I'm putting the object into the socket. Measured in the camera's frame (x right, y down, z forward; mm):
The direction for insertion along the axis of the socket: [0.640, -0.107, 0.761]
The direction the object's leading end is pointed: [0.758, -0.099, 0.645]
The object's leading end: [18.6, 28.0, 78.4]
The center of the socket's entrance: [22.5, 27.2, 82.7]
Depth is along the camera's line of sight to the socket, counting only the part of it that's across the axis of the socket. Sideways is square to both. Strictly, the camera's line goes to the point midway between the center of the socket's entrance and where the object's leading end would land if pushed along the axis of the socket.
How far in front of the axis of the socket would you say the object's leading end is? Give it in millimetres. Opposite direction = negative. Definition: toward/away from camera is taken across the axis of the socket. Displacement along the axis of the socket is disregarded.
0
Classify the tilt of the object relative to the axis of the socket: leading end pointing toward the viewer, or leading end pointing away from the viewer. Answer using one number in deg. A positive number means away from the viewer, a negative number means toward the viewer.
-7
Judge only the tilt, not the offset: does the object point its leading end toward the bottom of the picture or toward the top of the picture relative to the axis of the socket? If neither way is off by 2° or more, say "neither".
down
